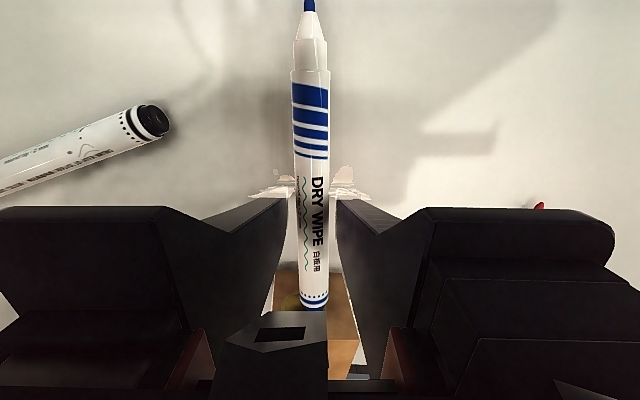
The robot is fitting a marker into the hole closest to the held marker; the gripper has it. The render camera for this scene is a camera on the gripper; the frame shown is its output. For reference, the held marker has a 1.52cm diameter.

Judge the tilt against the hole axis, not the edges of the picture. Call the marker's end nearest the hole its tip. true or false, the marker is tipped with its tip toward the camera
true
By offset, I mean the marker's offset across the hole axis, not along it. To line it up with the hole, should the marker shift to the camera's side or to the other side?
the camera's side
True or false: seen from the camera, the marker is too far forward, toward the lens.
False
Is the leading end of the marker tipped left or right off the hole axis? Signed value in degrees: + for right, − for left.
10.6
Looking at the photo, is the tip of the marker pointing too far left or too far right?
It's pointing too far right.
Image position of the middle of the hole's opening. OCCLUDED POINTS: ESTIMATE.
(304, 308)
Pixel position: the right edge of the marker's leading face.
(325, 304)
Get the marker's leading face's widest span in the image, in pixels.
23 px
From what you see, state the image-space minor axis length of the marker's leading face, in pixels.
18 px
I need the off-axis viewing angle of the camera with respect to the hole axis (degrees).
39.6°
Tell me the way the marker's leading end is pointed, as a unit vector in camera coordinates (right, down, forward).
[0.00, 0.93, 0.37]
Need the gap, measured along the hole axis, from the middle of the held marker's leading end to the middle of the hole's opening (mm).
4.5 mm
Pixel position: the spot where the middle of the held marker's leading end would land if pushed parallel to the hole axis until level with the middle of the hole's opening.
(312, 309)
